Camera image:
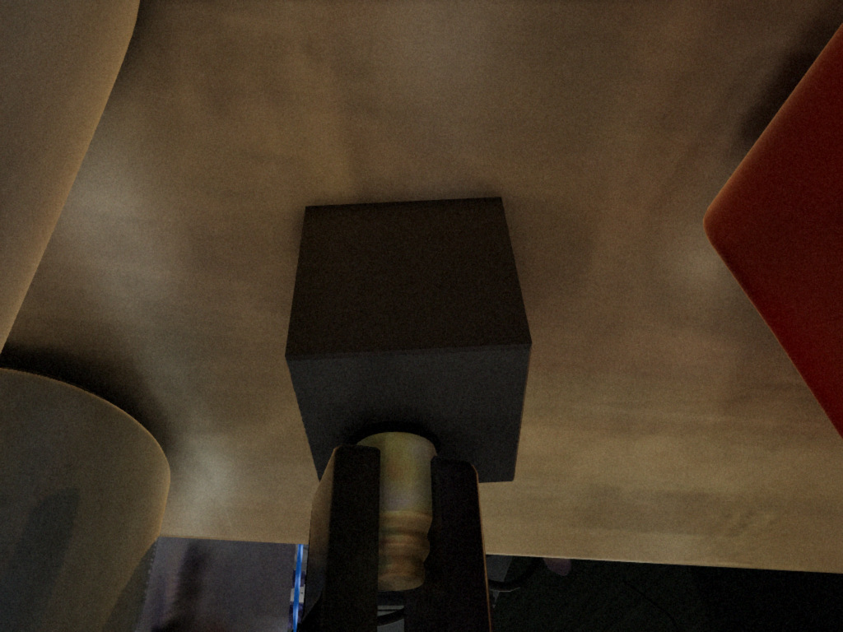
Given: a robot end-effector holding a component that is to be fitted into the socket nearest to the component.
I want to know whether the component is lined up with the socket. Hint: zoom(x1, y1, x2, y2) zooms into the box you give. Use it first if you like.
zoom(190, 292, 530, 632)
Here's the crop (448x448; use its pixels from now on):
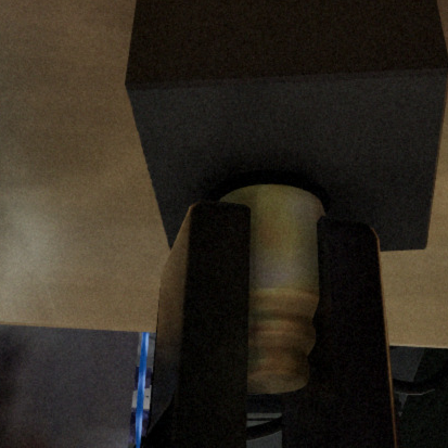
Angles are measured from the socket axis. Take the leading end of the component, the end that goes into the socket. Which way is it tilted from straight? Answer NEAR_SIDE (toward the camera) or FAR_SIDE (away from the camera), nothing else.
NEAR_SIDE
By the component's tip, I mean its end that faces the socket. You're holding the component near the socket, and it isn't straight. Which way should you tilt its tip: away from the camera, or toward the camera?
away
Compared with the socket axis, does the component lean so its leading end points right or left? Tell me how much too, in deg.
1° right
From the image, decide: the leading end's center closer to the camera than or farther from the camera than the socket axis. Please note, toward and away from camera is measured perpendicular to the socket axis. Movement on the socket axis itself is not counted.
Closer
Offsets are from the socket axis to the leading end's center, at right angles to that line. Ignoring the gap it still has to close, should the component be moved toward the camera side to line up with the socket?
No
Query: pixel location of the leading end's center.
(269, 207)
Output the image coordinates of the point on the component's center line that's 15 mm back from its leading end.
(269, 330)
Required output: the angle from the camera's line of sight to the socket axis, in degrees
57
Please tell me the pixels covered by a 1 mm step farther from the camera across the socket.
4.3
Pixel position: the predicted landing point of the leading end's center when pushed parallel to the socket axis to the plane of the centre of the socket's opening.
(269, 185)
